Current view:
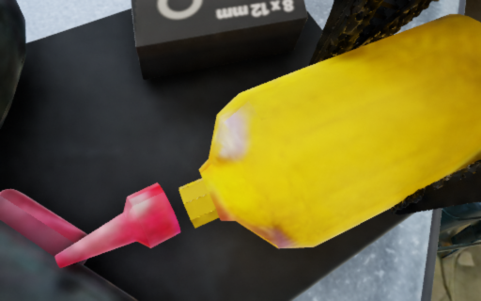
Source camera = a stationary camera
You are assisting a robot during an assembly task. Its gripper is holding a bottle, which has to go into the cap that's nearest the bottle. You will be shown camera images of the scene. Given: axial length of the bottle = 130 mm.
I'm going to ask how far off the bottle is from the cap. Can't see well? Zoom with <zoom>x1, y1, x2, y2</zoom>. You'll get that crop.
<zoom>120, 101, 320, 301</zoom>
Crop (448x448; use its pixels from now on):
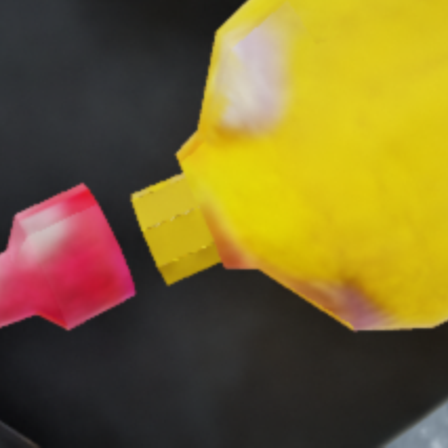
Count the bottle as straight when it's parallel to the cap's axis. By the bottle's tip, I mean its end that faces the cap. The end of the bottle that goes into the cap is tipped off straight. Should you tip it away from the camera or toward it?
toward
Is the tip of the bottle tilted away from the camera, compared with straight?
Yes
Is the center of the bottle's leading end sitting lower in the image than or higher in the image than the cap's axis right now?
lower
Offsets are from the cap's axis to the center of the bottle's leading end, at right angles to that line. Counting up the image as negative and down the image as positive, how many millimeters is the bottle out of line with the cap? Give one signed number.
+3 mm
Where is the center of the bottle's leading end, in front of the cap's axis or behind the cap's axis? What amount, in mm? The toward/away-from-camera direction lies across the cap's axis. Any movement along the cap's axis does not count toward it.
Hard to tell from this view: somewhere between 15 mm in front and 3 mm in front. A closer look or another angle would help.
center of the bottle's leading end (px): [149, 239]
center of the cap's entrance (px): [106, 240]
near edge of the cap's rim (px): [112, 236]
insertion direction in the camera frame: [-0.85, 0.37, -0.37]
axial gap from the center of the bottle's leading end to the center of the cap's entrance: 5 mm
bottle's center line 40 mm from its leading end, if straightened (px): [357, 140]
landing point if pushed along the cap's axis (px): [117, 254]
